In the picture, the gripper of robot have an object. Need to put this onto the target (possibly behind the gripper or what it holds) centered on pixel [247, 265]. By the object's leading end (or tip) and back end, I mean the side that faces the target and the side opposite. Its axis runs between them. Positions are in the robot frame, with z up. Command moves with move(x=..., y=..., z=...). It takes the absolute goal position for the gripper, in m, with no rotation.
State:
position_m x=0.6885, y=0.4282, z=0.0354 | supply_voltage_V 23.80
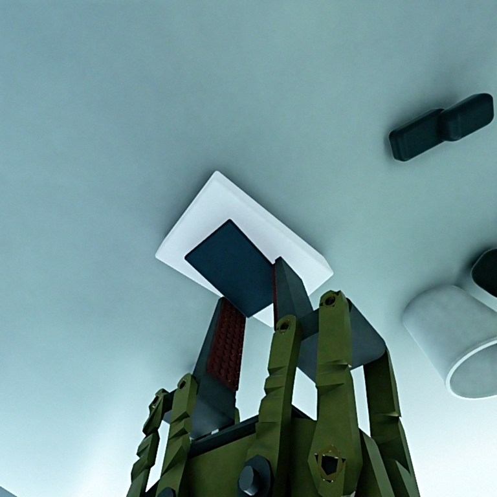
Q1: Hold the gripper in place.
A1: move(x=0.6885, y=0.4282, z=0.0354)
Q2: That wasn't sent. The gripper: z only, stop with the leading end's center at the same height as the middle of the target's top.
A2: move(x=0.6885, y=0.4282, z=0.0288)
